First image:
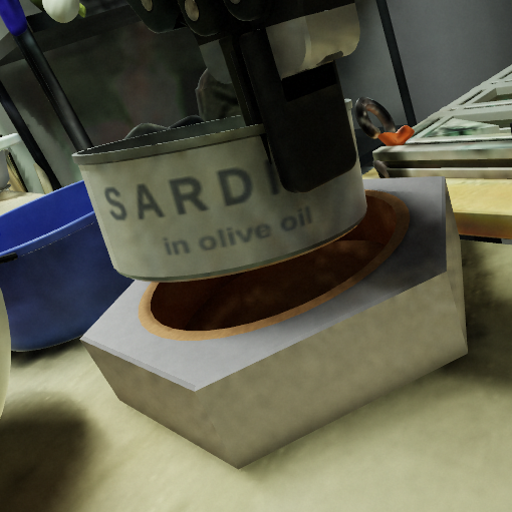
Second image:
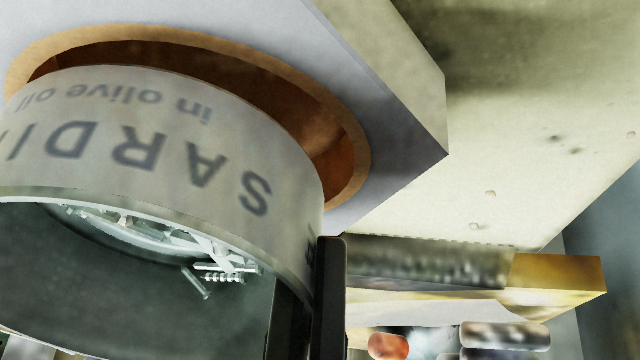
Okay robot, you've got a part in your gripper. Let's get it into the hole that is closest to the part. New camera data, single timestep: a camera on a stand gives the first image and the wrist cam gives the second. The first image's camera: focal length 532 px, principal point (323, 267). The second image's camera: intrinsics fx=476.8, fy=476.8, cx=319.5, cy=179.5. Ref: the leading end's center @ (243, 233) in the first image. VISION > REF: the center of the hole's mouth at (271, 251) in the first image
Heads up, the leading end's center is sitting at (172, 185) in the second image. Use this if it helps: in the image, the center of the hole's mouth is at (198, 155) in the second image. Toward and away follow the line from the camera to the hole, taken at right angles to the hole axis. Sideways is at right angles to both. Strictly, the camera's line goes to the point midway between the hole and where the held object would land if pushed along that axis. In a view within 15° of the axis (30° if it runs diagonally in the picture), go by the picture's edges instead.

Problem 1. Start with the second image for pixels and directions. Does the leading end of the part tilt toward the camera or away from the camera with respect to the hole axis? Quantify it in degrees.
10 deg away
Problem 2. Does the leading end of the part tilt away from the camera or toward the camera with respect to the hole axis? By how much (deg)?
10 deg away
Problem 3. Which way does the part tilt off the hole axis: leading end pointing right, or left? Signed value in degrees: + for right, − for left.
4
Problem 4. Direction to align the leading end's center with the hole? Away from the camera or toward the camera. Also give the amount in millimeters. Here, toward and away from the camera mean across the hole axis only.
5.5 mm toward
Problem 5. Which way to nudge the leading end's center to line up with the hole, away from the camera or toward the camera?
toward
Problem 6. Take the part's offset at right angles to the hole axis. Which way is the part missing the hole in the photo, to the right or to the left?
It's missing it to the left.
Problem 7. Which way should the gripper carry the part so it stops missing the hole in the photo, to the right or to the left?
It should carry it to the right.
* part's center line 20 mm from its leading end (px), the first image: (229, 173)
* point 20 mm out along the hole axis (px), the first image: (248, 196)
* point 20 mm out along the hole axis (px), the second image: (182, 224)
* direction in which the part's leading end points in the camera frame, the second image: [0.08, -0.78, 0.62]
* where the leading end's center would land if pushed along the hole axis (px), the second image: (178, 160)
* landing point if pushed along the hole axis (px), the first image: (252, 254)
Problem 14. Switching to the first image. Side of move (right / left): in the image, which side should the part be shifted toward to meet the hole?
Right
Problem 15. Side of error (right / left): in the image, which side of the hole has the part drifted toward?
Left
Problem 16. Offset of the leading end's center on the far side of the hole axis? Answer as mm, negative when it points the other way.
4.2
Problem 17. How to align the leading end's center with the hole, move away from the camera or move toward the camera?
toward
